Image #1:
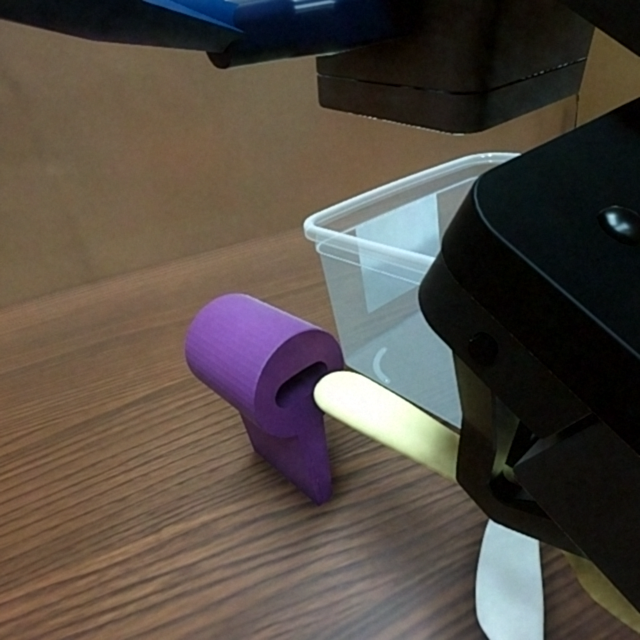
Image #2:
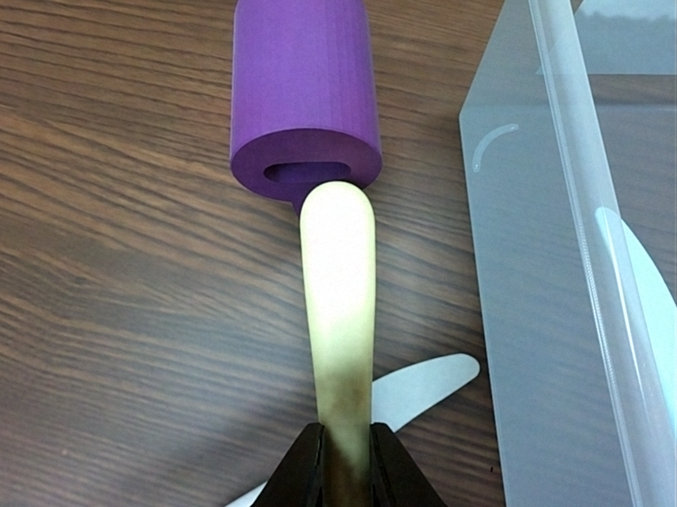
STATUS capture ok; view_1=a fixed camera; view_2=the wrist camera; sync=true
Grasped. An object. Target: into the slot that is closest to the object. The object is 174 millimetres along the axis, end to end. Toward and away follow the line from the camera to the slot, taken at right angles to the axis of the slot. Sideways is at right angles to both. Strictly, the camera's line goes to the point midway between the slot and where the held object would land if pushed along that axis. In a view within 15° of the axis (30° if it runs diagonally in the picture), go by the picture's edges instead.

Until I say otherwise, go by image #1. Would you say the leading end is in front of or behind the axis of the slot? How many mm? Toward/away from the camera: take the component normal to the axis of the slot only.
7.4 mm behind

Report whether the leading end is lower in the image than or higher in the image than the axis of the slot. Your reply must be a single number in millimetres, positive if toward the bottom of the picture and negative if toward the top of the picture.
-5.0

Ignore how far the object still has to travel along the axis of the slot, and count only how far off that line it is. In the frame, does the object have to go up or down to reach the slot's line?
It has to go down in the frame.
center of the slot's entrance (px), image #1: (302, 384)
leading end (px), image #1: (323, 381)
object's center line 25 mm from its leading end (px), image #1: (369, 407)
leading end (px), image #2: (335, 183)
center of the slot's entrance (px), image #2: (307, 172)
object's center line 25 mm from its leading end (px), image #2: (339, 259)
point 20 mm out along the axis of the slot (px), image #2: (309, 234)
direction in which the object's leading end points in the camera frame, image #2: [-0.05, -0.96, 0.29]
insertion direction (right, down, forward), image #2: [-0.05, -0.96, 0.28]
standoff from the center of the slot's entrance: 2.5 mm
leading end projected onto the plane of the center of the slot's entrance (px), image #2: (335, 176)
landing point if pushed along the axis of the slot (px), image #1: (319, 379)

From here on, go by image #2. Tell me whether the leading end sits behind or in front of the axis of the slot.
behind
